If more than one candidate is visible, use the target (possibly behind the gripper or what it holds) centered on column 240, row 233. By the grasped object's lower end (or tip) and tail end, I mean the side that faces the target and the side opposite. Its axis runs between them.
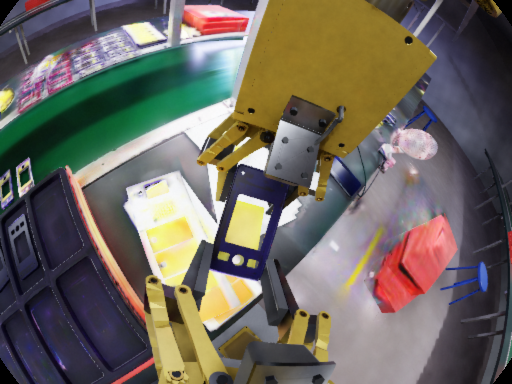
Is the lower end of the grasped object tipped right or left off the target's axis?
Right

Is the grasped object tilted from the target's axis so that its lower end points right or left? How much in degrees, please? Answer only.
Right, 4°

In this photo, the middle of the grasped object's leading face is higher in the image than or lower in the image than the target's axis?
Lower

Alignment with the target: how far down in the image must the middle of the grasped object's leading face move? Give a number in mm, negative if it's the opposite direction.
-2.5

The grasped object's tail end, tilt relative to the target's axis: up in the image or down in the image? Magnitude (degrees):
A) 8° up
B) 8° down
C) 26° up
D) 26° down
D

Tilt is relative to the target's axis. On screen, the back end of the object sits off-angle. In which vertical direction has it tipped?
Down

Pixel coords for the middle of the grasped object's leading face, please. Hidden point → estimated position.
(248, 224)

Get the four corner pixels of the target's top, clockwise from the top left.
(228, 197), (265, 207), (254, 272), (212, 263)

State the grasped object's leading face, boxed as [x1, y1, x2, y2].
[206, 162, 289, 280]

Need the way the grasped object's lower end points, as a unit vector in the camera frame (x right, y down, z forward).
[-0.17, 0.02, 0.99]

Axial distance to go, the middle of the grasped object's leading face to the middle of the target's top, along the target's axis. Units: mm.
Hard to tell from this far: probably 37 to 62 mm. A closer look would help.

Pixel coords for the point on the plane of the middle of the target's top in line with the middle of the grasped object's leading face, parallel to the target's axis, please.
(239, 235)
